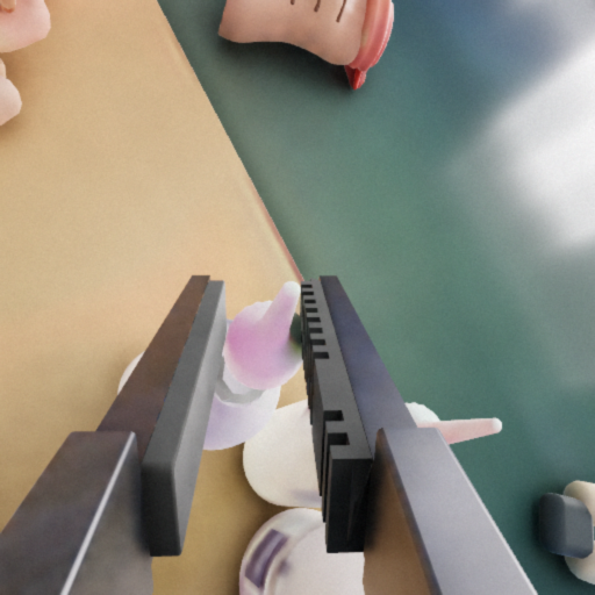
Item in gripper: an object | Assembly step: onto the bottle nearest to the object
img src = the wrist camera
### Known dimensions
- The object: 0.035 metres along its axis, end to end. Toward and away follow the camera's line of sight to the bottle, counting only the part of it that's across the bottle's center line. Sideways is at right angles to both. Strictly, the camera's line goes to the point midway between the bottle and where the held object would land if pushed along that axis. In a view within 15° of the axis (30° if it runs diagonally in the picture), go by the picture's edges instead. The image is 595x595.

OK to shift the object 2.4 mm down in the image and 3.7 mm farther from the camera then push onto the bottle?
Not yet. That move goes the wrong way. Tilt the object's rear end 11° down in the image and 8° farther from the camera, pivoting on its leading end. Move the object 2.4 mm down in the image and 3.7 mm closer to the camera. Then push it straight on.
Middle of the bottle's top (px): (243,373)
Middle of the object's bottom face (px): (261,352)
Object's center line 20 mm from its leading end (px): (274,321)
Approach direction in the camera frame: [-0.38, 0.26, 0.89]
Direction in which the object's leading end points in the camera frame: [-0.18, 0.38, 0.91]
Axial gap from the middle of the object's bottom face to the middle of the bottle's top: 6.0 mm
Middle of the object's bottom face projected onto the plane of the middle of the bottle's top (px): (253,356)
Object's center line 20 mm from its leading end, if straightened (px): (297,334)
